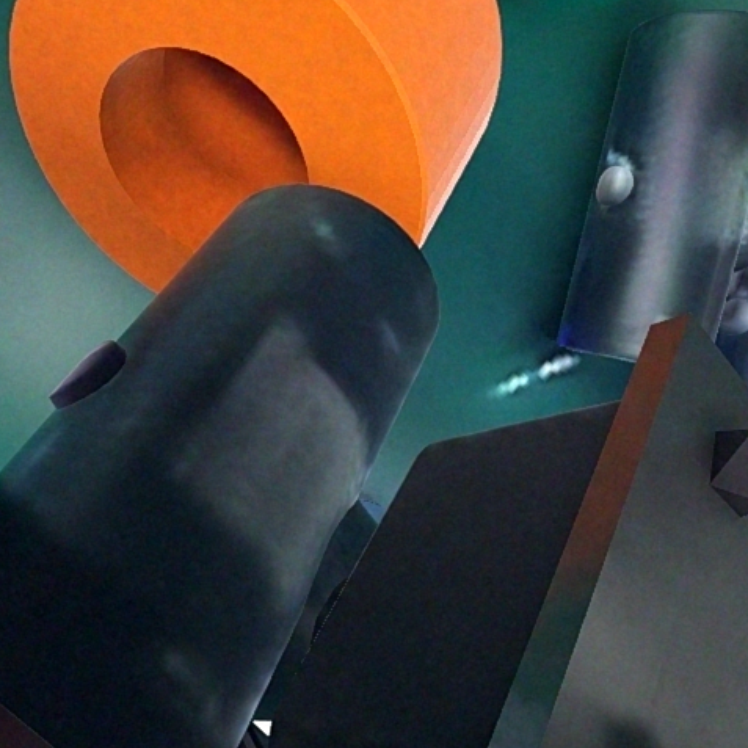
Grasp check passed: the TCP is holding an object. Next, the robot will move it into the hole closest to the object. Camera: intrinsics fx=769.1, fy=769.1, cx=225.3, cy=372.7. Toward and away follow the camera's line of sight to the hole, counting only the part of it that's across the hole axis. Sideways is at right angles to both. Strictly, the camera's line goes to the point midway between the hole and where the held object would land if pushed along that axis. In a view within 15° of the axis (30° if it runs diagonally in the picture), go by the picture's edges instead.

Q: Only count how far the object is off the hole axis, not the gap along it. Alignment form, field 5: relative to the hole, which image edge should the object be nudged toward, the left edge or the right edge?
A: Left edge

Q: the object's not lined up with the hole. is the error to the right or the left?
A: to the right

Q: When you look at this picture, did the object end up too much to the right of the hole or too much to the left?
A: right

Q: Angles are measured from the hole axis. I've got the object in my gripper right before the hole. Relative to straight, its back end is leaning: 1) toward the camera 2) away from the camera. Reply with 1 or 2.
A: 1

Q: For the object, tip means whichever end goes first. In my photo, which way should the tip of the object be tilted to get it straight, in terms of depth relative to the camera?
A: Toward the camera
